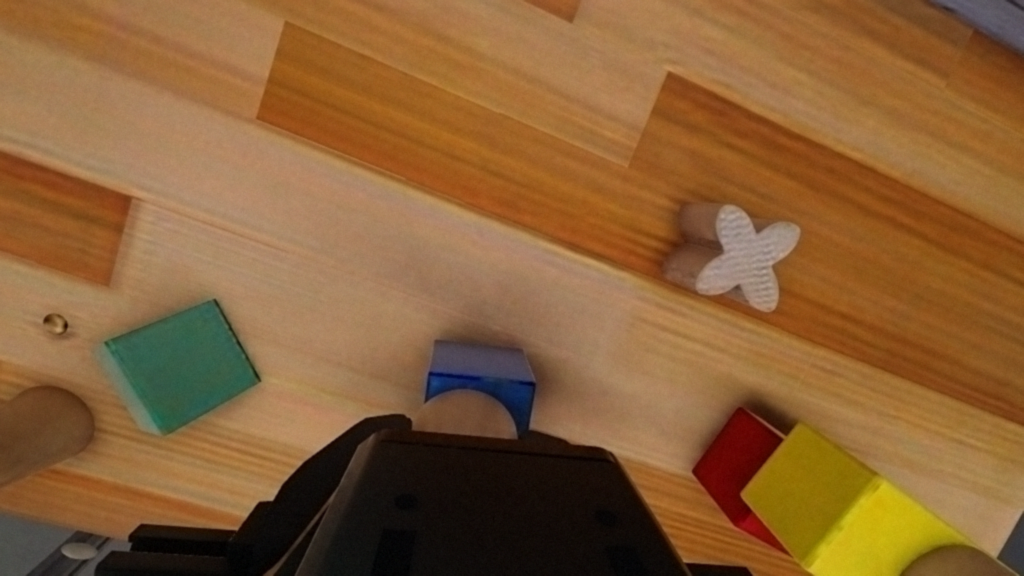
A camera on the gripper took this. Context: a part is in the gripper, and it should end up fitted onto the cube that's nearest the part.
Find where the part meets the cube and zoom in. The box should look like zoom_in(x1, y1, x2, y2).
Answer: zoom_in(330, 306, 600, 576)
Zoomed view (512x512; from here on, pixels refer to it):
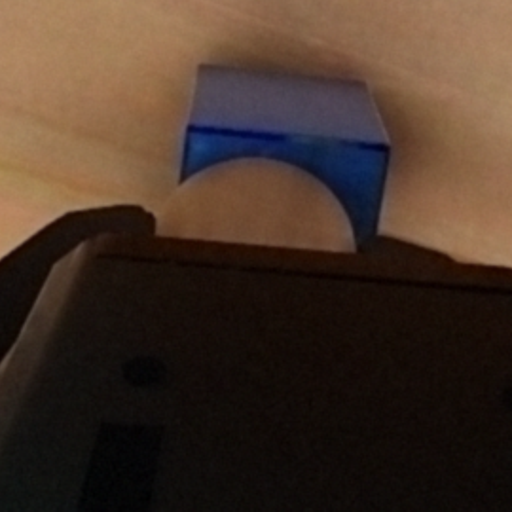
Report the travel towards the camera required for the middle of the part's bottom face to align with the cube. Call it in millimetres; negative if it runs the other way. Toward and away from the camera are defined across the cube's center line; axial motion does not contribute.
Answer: +2.3
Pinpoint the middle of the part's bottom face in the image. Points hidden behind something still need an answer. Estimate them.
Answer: [251, 252]
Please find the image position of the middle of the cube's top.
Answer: [275, 235]
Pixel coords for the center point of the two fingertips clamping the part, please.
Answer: [250, 297]
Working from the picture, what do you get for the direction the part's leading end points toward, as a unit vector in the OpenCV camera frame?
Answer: [-0.08, -0.18, 0.98]
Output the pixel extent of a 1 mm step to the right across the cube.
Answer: 7.1
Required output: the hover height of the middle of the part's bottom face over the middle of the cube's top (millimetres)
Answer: 0.5 mm
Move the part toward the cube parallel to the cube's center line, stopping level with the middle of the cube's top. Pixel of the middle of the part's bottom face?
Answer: [251, 251]
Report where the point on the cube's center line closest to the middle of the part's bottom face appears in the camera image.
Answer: [276, 236]
